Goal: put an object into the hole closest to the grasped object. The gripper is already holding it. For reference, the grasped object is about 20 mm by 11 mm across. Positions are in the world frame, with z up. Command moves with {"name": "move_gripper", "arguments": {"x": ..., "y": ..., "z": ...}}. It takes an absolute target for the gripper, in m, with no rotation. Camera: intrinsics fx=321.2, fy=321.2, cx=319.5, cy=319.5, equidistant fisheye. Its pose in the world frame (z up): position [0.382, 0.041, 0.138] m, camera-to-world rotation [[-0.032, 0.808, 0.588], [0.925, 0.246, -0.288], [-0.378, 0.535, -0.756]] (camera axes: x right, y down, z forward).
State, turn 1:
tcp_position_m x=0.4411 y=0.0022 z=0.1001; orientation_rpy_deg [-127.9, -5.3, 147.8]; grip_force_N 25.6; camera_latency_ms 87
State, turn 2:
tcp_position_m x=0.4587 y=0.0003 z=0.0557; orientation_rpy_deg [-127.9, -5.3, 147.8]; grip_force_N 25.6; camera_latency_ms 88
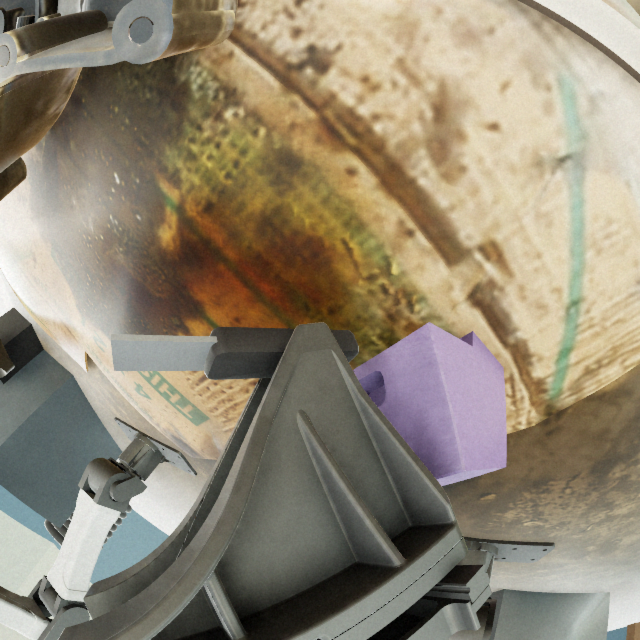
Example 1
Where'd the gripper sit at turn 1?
x=0.4411 y=0.0022 z=0.1001
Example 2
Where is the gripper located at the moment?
x=0.4587 y=0.0003 z=0.0557
